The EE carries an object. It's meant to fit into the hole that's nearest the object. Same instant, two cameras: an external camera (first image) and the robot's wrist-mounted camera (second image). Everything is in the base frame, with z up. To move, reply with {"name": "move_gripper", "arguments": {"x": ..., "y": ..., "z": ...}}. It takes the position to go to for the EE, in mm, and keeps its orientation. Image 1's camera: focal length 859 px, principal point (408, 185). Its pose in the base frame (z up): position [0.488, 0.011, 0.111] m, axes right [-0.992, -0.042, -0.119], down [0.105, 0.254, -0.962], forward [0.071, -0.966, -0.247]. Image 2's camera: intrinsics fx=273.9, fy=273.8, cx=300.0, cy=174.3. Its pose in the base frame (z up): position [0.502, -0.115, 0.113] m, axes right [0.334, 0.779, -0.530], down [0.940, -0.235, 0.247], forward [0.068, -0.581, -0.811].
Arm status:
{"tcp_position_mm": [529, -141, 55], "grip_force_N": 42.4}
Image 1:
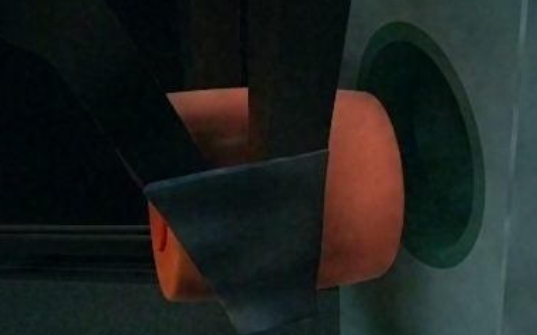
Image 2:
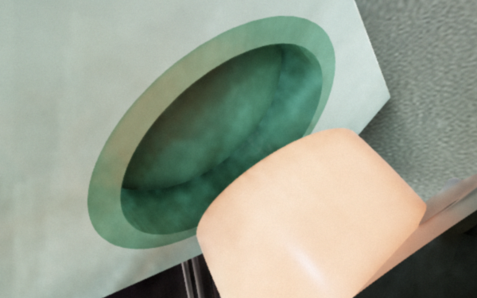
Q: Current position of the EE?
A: [529, -141, 55]

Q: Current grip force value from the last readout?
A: 42.4 N
